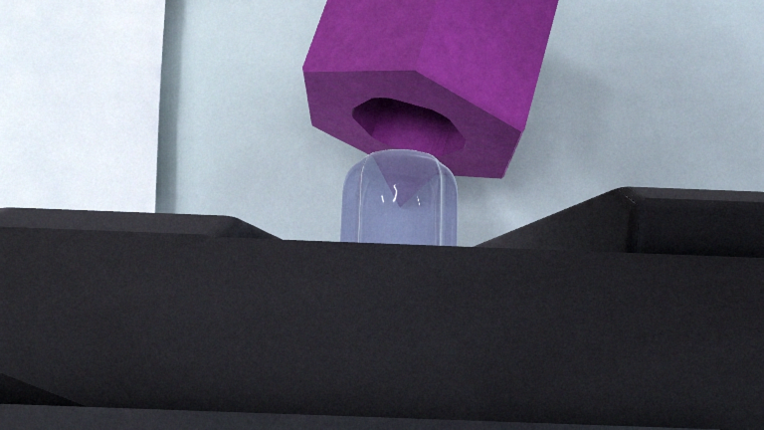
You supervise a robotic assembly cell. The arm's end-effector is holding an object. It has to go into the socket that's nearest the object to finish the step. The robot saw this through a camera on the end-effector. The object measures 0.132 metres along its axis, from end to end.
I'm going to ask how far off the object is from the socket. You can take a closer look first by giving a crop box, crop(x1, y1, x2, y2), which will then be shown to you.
crop(300, 20, 540, 260)
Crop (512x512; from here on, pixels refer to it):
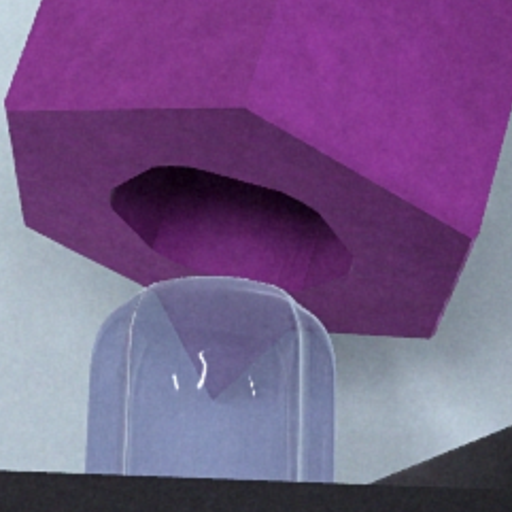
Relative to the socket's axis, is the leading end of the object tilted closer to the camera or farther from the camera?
Farther
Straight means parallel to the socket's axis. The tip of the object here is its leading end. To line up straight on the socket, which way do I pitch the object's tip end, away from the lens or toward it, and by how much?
Toward the lens, 3°
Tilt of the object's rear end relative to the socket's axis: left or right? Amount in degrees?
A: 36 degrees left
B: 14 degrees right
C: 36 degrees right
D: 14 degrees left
B
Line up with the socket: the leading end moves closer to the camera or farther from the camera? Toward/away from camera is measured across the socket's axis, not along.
Farther
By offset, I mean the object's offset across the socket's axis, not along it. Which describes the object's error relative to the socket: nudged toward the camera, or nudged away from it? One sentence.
It's nudged toward the camera.
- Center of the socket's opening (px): [230, 232]
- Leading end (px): [214, 299]
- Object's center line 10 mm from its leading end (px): [211, 420]
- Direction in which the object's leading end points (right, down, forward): [0.03, -0.94, 0.34]
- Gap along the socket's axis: 8.7 mm
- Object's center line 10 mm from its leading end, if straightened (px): [177, 416]
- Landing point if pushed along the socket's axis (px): [244, 201]
